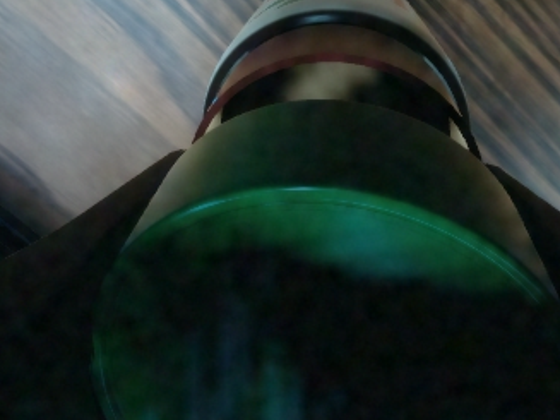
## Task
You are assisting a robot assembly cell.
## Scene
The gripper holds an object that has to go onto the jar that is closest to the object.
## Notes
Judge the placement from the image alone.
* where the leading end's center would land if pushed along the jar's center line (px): (331, 224)
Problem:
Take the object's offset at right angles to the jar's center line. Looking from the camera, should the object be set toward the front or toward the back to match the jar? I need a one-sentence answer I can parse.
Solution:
It should be set toward the front.
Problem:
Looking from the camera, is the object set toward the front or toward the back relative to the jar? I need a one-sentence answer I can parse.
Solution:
It is set toward the back.
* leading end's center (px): (329, 270)
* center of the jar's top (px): (331, 193)
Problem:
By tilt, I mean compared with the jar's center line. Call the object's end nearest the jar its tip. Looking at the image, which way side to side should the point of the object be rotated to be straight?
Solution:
Left
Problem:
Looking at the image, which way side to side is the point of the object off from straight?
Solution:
Right
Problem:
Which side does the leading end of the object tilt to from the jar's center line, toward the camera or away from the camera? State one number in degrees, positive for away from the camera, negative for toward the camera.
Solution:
-1
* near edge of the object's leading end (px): (334, 98)
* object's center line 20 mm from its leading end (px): (322, 398)
